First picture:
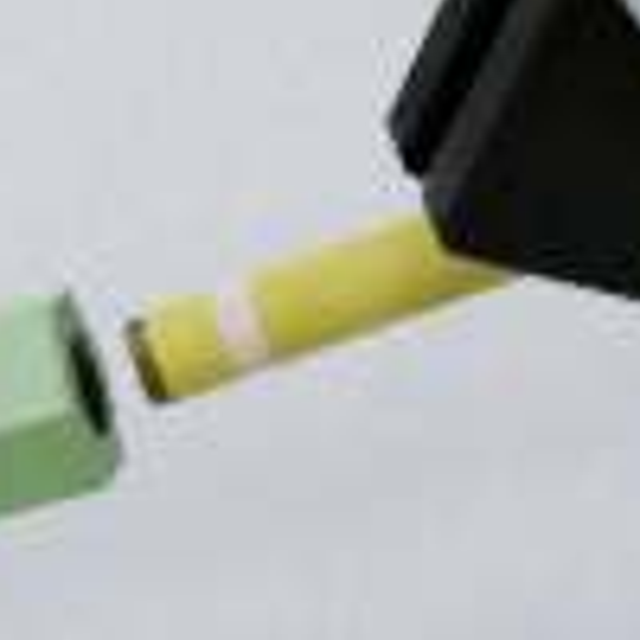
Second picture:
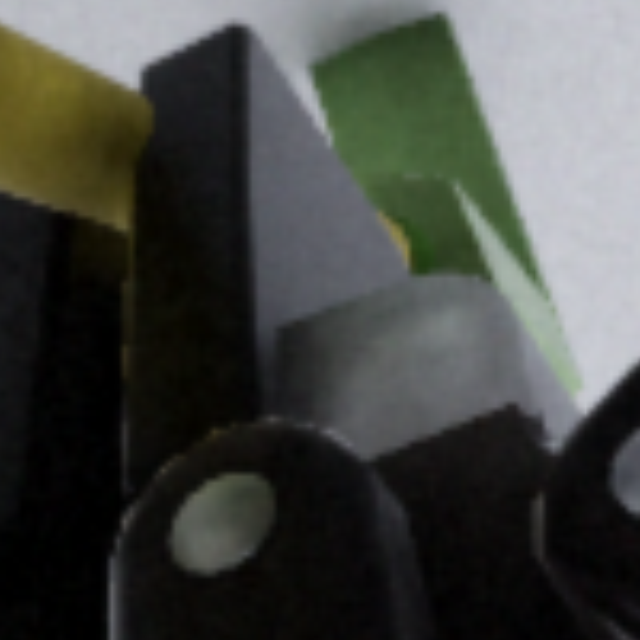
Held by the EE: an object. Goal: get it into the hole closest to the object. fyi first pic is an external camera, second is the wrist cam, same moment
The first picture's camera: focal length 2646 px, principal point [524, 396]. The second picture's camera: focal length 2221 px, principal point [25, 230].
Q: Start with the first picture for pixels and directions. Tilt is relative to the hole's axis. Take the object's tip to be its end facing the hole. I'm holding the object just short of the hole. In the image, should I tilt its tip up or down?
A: Up
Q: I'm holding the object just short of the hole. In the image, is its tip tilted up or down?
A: Down
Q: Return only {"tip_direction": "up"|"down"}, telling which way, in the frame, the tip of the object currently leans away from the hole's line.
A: {"tip_direction": "down"}
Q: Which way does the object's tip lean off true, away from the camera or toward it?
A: Toward
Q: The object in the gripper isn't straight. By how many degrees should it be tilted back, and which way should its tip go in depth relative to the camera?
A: 5.9°, tip away from the camera
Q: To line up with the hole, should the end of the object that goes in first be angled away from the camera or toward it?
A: away
